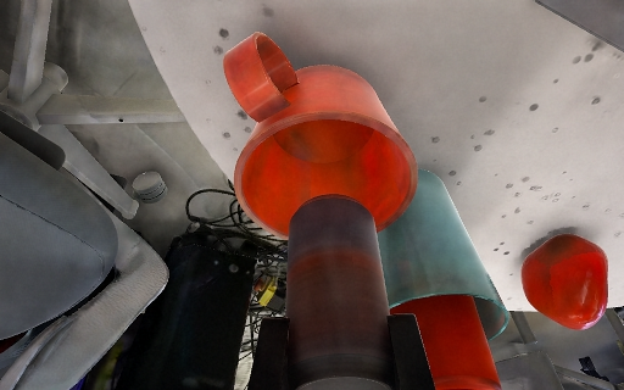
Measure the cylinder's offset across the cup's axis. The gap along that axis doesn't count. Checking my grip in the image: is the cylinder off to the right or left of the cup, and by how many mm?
Right, 1.2 mm
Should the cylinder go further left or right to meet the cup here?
left
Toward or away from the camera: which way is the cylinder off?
Away from the camera
